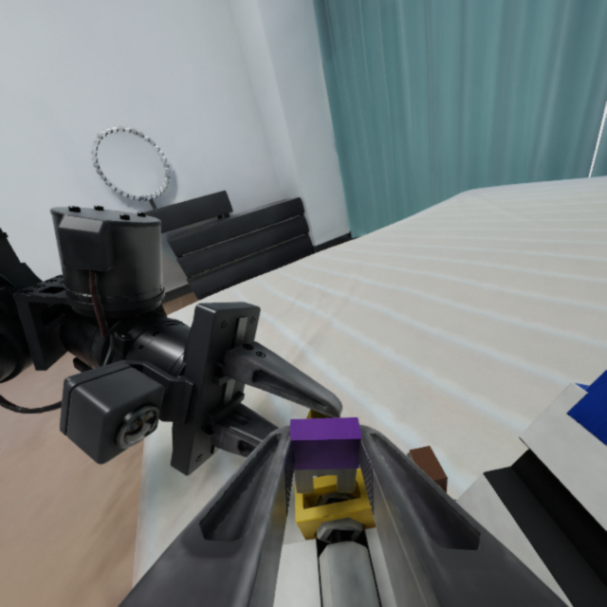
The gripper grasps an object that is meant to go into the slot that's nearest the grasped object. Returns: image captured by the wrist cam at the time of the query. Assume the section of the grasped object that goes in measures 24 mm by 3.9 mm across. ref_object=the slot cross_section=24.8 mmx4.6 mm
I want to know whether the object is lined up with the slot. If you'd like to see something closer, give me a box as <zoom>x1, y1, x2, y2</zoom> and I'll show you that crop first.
<zoom>240, 380, 390, 530</zoom>
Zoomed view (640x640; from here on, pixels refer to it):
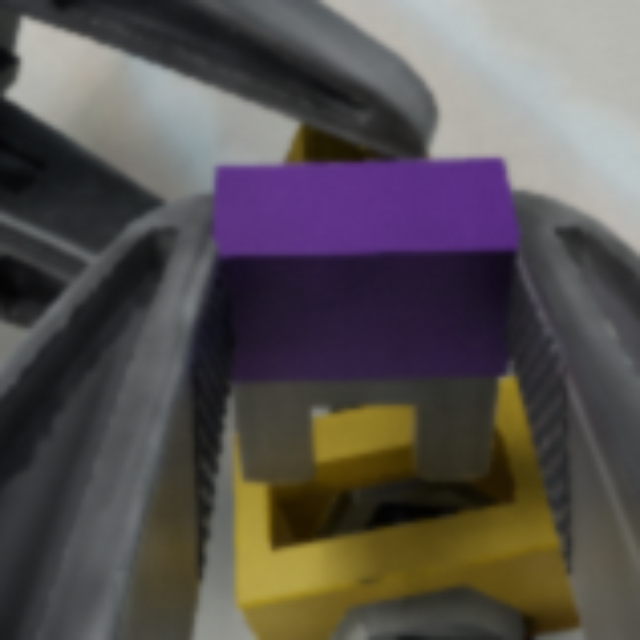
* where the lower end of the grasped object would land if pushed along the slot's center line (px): (369, 487)
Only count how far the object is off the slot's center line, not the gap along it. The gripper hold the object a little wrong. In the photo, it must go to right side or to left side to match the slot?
Right side
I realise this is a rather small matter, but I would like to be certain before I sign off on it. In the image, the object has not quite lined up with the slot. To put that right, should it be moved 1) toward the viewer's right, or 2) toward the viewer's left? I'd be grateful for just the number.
1
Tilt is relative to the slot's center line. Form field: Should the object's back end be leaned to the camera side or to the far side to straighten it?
The back end should be leaned 5° to the far side.
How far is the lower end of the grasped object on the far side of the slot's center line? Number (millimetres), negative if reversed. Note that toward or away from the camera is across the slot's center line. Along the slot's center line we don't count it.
+1
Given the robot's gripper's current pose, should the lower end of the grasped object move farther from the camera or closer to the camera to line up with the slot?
closer
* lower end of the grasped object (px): (363, 471)
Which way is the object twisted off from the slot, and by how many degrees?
Clockwise, 3°
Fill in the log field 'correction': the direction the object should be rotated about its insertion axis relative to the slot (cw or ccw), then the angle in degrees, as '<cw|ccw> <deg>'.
ccw 3
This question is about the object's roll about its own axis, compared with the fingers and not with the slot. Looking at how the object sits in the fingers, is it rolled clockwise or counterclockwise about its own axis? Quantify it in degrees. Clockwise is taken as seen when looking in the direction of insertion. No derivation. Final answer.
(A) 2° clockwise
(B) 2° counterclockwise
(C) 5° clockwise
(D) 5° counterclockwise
B
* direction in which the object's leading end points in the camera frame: [0.04, 0.88, 0.47]
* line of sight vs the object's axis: 23°
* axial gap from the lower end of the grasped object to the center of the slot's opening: 3 mm
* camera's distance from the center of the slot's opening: 13.1 cm
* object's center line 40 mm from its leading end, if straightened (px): (265, 223)
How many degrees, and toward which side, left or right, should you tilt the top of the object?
10 degrees, left
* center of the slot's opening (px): (387, 487)
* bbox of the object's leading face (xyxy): [250, 453, 479, 490]
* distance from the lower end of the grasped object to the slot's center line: 2 mm
